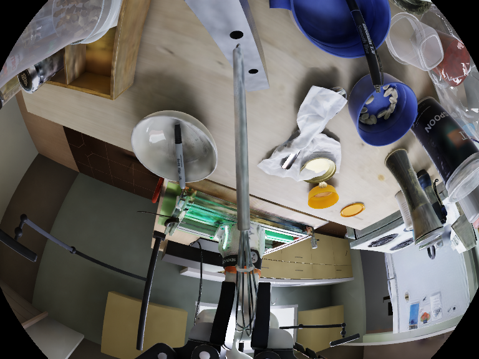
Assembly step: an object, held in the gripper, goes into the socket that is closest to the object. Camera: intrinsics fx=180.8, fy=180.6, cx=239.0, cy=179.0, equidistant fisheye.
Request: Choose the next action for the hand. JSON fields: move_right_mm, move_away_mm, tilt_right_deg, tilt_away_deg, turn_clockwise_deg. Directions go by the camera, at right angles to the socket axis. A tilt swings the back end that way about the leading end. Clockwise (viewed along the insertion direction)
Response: {"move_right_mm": 0.0, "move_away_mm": 0.1, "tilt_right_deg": 3, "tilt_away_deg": 2, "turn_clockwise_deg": 0}
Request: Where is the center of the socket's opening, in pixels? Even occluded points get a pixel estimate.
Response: [236, 35]
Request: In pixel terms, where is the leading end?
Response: [237, 44]
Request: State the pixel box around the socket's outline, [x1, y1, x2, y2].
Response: [229, 30, 243, 39]
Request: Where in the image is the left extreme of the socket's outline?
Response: [229, 35]
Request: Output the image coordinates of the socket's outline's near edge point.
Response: [236, 30]
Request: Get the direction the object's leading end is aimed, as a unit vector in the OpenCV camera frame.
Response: [-0.03, -1.00, -0.01]
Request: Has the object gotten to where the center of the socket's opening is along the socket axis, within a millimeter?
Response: No
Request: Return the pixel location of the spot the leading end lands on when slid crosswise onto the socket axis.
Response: [237, 44]
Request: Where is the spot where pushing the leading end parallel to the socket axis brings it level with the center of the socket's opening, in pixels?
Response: [236, 34]
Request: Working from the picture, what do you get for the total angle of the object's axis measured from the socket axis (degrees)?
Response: 3.6°
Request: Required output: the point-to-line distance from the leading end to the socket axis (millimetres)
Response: 0.1 mm
